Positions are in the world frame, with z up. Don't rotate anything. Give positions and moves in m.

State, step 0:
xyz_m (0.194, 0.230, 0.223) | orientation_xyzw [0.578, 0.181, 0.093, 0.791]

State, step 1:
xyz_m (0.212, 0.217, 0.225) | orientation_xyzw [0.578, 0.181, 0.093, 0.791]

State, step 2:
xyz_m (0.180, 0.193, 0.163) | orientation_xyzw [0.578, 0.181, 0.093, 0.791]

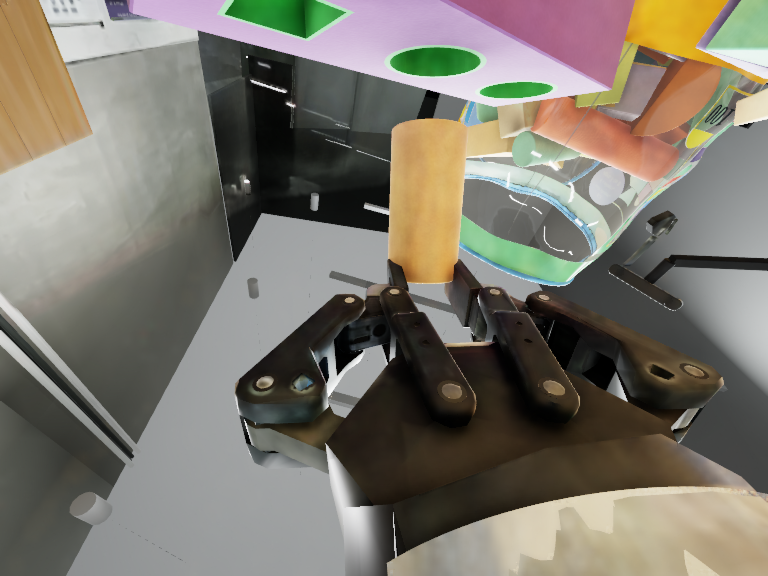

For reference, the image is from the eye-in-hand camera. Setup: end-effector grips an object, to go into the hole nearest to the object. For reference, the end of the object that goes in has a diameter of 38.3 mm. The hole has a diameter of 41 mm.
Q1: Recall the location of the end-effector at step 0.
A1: (0.194, 0.230, 0.223)
